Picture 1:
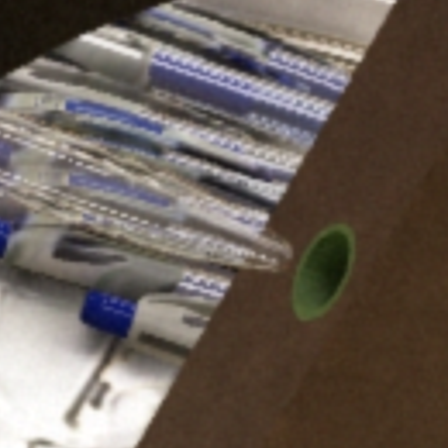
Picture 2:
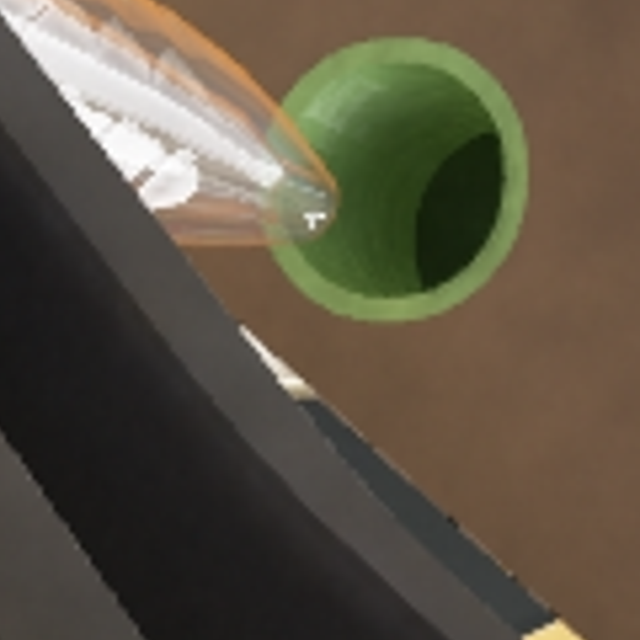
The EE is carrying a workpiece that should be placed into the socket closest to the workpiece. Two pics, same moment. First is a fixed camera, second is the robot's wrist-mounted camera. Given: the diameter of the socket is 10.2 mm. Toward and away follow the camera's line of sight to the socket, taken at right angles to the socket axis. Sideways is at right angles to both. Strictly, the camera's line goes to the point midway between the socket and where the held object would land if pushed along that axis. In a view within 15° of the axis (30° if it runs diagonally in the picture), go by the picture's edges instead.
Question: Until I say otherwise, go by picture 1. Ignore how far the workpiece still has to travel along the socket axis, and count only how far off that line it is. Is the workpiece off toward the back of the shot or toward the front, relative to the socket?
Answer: Toward the front
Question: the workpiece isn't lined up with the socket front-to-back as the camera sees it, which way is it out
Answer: forward, toward the camera
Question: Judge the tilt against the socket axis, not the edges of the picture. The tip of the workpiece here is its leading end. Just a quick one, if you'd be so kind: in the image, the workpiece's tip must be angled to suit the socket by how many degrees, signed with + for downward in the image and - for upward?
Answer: +4°
